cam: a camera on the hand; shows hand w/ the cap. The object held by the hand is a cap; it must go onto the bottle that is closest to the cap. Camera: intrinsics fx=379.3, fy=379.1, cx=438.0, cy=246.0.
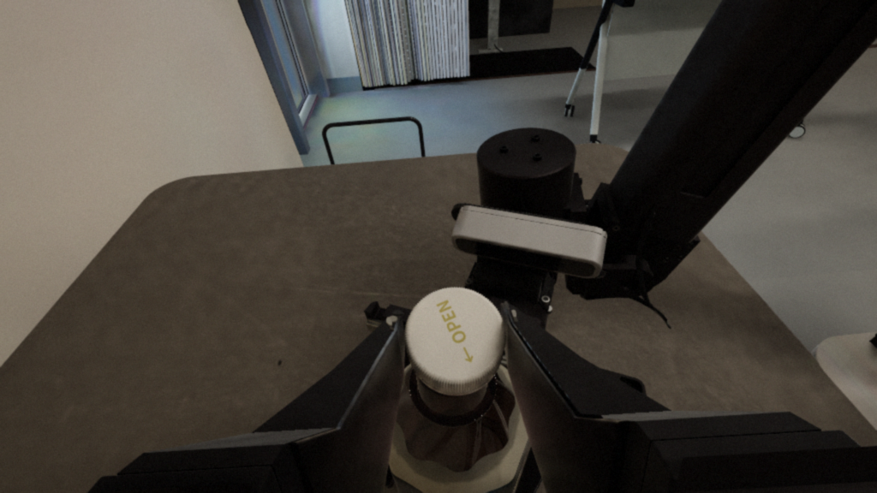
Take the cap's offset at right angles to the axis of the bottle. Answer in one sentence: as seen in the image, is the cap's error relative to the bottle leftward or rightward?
Its error is rightward.

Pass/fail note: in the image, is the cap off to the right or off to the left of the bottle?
Off to the right

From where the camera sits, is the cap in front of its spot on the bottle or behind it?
behind

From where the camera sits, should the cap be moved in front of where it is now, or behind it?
in front

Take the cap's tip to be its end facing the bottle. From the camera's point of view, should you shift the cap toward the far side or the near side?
The near side

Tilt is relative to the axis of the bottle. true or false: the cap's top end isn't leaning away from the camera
true
